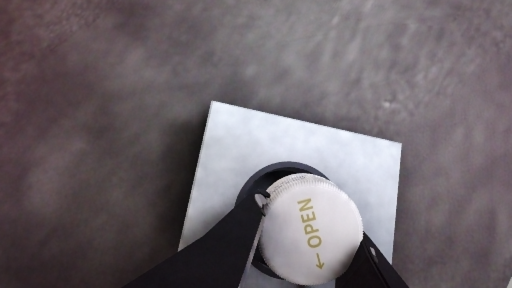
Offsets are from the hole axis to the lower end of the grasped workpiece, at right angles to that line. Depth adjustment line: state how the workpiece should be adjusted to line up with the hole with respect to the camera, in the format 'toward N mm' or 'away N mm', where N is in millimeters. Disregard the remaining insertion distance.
toward 2 mm
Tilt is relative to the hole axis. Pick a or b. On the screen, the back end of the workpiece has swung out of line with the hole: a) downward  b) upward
a
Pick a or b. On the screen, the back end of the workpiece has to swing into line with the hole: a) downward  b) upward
b
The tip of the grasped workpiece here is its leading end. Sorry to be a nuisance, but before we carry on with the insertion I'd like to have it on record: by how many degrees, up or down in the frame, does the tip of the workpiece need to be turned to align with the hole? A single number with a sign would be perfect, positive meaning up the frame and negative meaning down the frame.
-15°
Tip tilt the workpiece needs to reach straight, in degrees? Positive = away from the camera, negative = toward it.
-6°
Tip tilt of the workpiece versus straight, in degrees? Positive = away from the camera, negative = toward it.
+6°
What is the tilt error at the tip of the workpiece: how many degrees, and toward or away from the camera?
6° away from the camera
